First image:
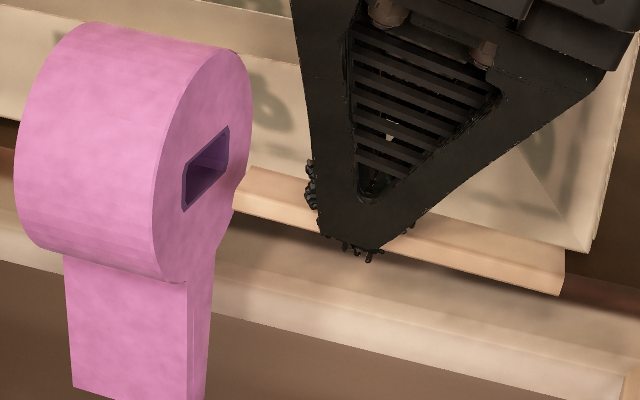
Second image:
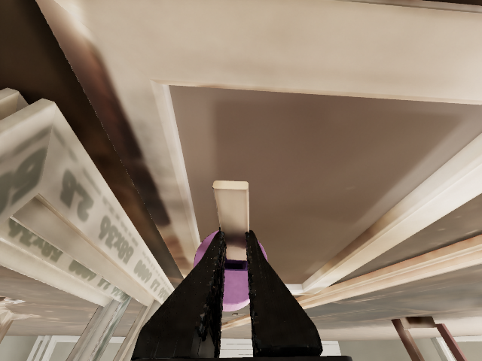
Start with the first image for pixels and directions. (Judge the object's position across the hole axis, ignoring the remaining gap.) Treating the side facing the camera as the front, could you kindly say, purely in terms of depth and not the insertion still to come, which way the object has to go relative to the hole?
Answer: Toward the back

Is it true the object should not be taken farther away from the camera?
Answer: No

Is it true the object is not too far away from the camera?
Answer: Yes

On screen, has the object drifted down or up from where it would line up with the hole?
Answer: Down

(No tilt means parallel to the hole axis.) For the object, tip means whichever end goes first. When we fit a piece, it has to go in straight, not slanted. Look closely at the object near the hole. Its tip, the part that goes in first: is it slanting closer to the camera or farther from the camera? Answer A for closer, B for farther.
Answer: A

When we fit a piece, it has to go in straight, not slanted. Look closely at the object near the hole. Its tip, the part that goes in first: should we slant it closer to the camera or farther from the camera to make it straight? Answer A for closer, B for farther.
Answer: B

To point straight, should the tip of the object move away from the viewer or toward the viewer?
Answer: away
